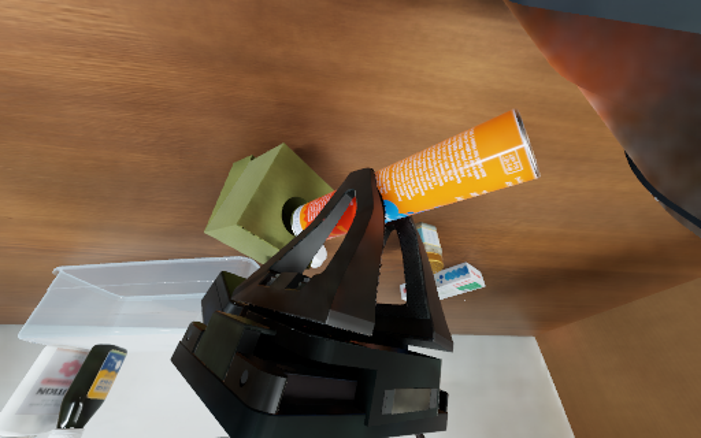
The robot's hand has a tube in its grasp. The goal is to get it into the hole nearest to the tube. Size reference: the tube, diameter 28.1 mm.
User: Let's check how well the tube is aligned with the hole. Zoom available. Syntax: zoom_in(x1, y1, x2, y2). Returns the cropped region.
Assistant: zoom_in(270, 100, 500, 330)
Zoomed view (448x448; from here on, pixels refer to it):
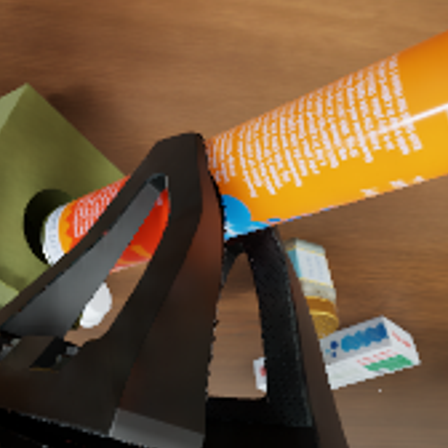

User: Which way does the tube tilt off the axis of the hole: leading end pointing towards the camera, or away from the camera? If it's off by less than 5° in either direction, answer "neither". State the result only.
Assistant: neither

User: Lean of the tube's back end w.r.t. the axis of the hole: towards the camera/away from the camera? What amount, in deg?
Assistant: Away, 1.5°

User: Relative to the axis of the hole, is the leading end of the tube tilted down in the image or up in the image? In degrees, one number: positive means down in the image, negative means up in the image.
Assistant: 7.3

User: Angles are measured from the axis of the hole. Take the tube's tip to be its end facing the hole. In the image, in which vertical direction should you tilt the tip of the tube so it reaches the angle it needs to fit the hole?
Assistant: Up

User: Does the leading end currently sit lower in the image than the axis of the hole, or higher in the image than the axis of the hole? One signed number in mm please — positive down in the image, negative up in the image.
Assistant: 7

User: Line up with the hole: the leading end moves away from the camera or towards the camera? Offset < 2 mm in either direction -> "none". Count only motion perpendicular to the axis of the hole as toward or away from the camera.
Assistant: none

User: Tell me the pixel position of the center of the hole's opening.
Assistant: (56, 227)

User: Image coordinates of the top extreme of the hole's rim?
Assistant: (49, 188)

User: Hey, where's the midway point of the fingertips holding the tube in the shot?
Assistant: (203, 181)

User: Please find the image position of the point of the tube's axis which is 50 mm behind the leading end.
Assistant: (180, 203)

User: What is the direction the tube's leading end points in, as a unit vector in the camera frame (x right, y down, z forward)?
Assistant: [-0.74, 0.25, 0.62]

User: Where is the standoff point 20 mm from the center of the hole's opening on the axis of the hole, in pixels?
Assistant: (93, 219)

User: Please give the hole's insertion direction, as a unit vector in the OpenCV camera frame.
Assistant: [-0.75, 0.12, 0.65]

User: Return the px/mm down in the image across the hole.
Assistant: 2.7

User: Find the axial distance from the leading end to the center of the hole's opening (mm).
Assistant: 7 mm

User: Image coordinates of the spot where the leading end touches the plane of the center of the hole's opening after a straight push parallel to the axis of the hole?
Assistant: (61, 245)
